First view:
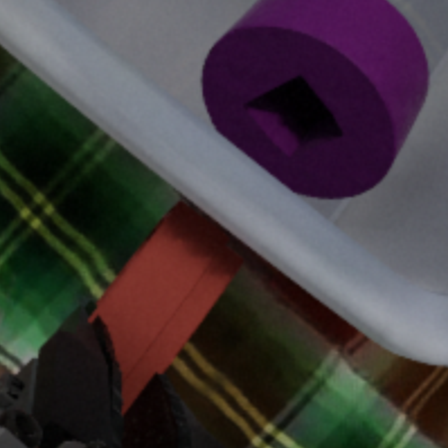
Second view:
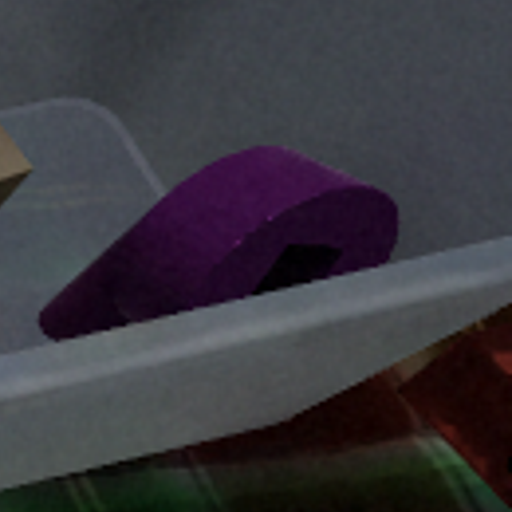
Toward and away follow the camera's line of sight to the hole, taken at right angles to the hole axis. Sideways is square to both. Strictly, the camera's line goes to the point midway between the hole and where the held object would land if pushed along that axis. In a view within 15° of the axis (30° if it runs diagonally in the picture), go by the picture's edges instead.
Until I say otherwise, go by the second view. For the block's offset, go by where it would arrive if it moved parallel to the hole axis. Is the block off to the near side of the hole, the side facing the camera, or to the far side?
near
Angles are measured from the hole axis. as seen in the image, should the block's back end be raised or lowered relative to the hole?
it should be raised.
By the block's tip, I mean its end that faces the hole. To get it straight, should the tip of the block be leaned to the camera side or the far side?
Lean it 12.9° to the far side.
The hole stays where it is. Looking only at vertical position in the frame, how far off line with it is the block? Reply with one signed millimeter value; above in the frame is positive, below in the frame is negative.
+6 mm
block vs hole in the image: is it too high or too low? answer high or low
high
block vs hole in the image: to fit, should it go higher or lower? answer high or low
low
